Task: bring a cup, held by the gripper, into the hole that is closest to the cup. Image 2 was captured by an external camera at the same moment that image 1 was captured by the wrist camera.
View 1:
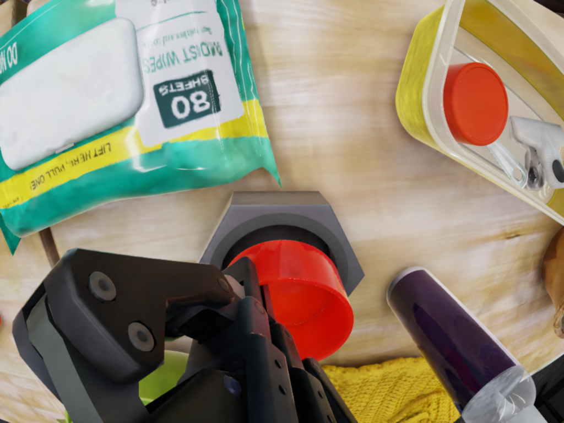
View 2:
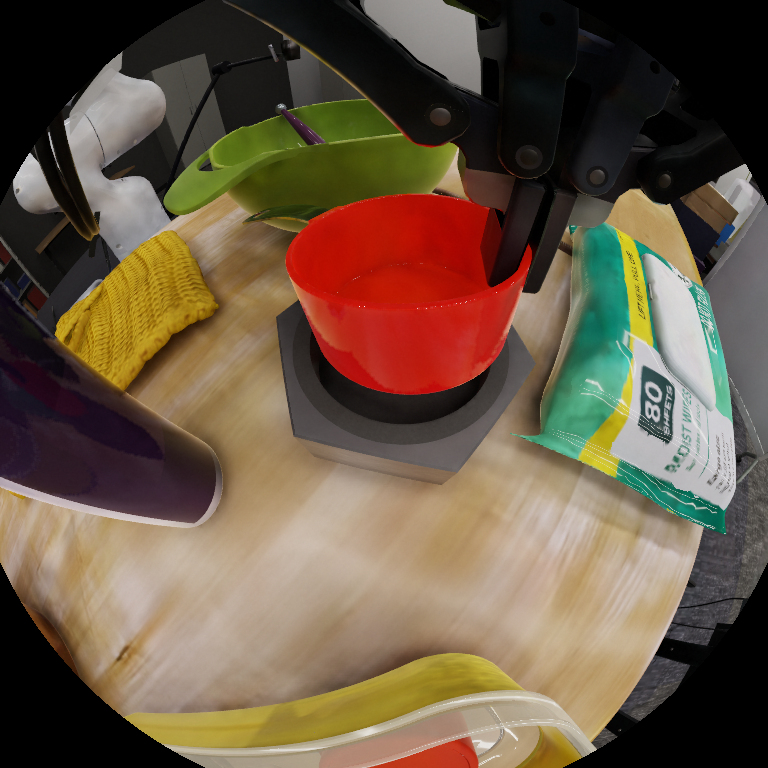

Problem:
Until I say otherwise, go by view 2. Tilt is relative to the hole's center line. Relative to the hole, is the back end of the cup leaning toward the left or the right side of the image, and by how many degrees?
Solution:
Toward the left side, 5.5 degrees

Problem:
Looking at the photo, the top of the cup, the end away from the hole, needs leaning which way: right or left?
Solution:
right

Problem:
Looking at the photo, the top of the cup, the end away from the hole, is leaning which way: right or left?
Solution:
left

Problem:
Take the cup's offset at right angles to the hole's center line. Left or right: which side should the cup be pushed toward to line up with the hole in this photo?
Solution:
left

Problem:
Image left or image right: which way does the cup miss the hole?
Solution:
Image right

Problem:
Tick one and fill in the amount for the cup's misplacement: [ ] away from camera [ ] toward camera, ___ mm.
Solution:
Toward camera, 2 mm

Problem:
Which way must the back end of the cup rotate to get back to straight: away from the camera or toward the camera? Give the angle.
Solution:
Toward the camera, 6.9°
